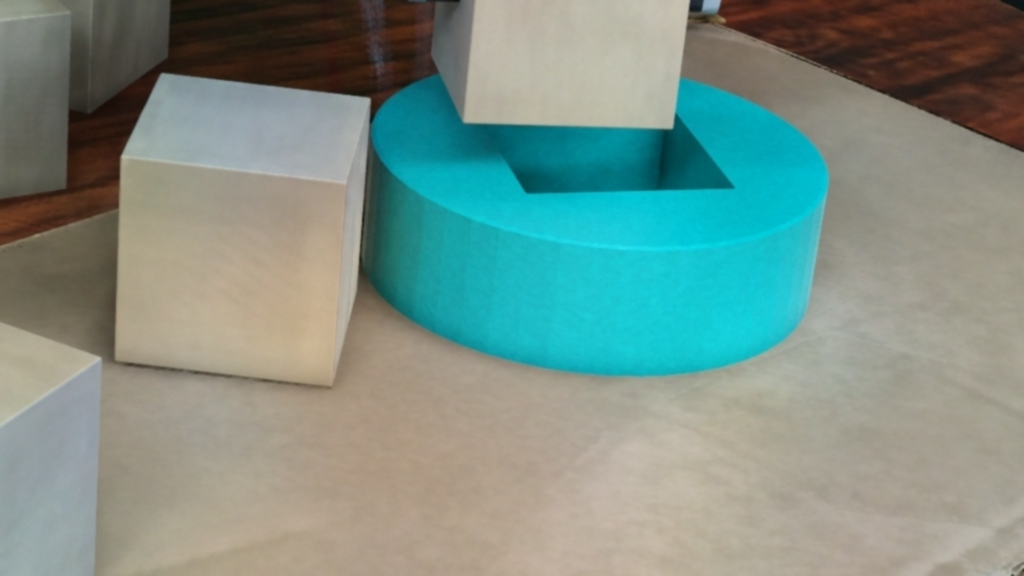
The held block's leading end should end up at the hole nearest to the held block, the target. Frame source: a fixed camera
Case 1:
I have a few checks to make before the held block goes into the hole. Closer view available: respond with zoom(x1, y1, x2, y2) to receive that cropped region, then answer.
zoom(260, 0, 820, 560)
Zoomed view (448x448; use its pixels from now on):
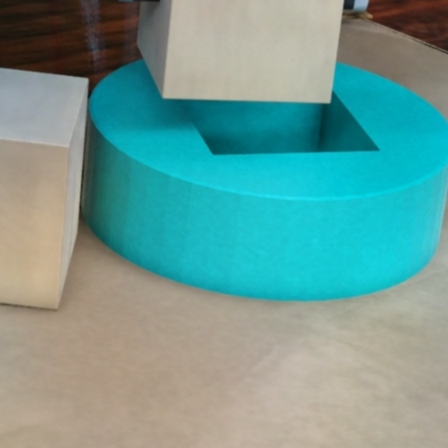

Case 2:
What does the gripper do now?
Swing the held block's upper end 4 degrees towards the camera, pivoting on its leading end. Roll it 5 degrees counterclockwise, as seen from its upper end. Move the held block 16.8 mm right. Then guide it straight in.

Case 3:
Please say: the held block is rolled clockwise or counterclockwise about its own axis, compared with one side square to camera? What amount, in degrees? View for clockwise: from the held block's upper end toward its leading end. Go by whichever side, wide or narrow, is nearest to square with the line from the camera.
13 degrees counterclockwise

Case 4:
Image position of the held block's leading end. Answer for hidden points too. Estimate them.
x=230, y=73

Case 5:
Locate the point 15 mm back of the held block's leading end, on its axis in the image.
x=235, y=34

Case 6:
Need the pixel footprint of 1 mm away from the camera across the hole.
1.1

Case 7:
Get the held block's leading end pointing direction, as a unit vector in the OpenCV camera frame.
[-0.10, 0.92, 0.39]

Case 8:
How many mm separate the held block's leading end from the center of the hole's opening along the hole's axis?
15.0 mm

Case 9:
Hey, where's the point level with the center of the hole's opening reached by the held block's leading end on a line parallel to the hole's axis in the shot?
x=226, y=111
